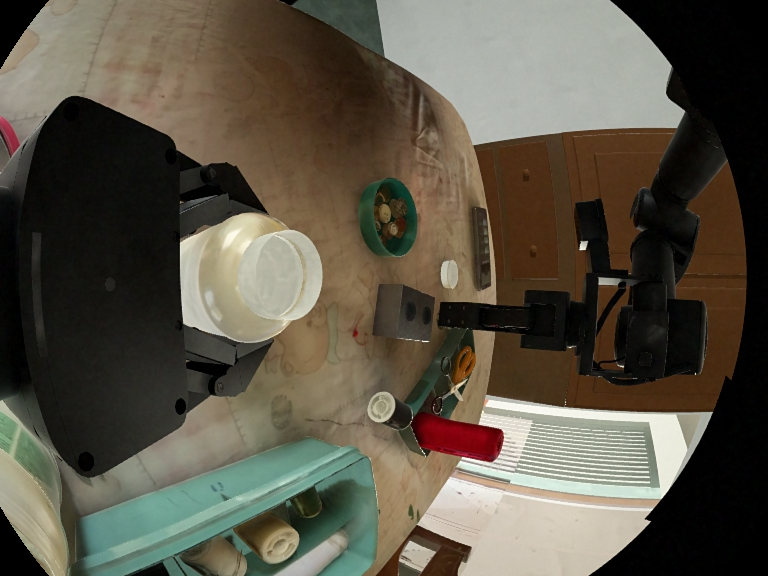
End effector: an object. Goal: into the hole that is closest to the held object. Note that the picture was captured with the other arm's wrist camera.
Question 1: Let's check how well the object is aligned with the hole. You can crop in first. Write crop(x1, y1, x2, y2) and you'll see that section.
crop(380, 280, 480, 380)
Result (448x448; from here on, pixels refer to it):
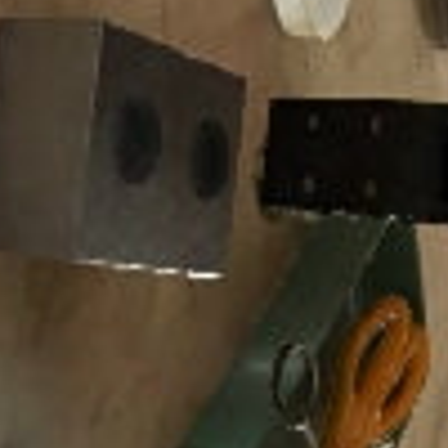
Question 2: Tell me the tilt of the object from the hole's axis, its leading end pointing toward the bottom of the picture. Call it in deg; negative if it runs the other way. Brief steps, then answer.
Leading end at (268, 184)
10 mm back along its center line: (305, 180)
If it were straight, that would be at (304, 186)
The difference has a component of 6.0 px toward the top of the picture
At about 4.03 px/mm, that's 6.0 / 4.03 = 1.5 mm
Its back end leans asin(1.5 / 10) = 9° that way, so its leading end points toward the bottom of the picture
So: 9
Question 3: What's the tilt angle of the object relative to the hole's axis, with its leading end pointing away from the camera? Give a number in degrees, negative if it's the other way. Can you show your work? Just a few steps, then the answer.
If it were straight, the object would be seen about 65° from end-on
It's seen about 69° from end-on
Its back end leans 69 - 65 = 4° further from the camera, so its leading end points nearer to the camera
So: -4
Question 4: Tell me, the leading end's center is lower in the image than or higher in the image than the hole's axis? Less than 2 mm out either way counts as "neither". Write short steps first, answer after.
Leading end at (268, 184), hole at (210, 159)
Gap along the axis ≈ 17.2 mm
Pushed straight in, it lands at (207, 180)
Its miss has a component of 20.6 px toward the bottom of the picture
Scale that way ≈ 3.88 px/mm
Offset = 20.6 / 3.88 = 5.3 mm
So: Lower
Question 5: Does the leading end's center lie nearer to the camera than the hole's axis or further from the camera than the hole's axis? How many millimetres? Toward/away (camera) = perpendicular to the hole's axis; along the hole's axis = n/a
Unclear from this view: somewhere between 10.0 mm nearer and 1.0 mm further. A closer look or another angle would help.
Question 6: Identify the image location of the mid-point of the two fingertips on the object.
(299, 157)
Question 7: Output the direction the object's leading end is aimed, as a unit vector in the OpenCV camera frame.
[-0.85, 0.13, 0.50]
